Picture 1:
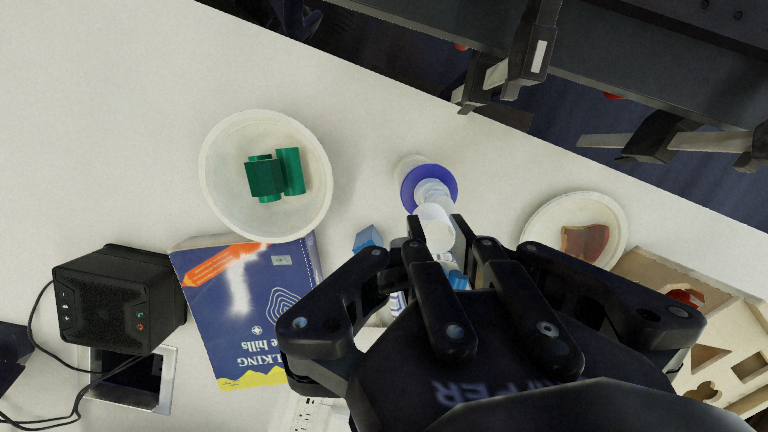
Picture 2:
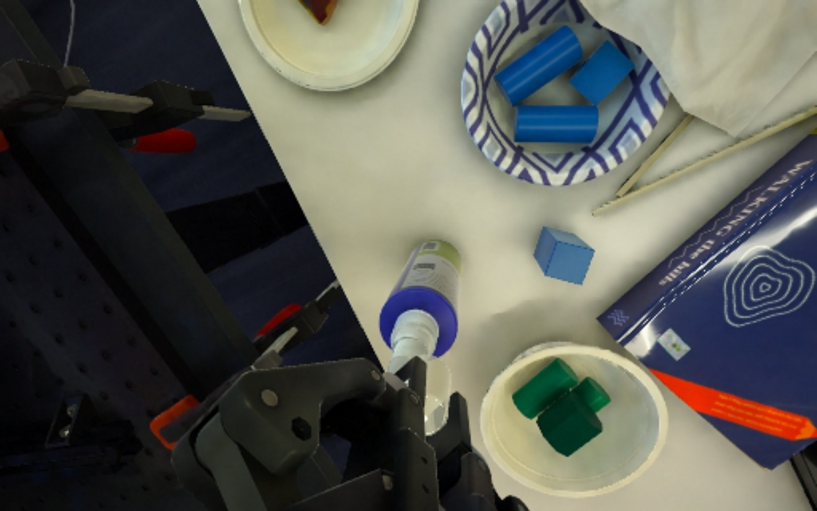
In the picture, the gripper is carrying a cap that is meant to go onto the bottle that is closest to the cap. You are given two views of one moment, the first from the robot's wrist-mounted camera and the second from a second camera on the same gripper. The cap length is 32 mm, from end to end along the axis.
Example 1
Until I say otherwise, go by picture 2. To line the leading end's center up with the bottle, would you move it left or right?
Left
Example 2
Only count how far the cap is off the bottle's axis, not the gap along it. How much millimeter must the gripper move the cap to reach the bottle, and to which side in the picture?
12 mm to the left
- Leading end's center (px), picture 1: x=428, y=219
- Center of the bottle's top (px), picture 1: x=442, y=207
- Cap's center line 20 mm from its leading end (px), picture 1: x=434, y=230
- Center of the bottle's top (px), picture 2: x=404, y=370
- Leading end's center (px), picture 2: x=427, y=376
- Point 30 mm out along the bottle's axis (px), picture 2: x=393, y=408
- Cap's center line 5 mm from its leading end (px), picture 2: x=426, y=382
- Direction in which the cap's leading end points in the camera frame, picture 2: [0.11, -0.22, 0.97]
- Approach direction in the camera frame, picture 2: [0.15, -0.27, 0.95]
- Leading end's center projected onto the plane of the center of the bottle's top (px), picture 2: x=427, y=374
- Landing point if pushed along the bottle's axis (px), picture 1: x=428, y=218
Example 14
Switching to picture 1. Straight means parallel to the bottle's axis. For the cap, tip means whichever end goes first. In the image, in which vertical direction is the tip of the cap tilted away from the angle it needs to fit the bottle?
Up
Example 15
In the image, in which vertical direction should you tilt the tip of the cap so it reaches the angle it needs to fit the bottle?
Down
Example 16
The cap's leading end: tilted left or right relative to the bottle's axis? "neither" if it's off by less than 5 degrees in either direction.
neither
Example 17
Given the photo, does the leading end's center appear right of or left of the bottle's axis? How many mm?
9 mm left
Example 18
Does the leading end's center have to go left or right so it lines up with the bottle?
Right
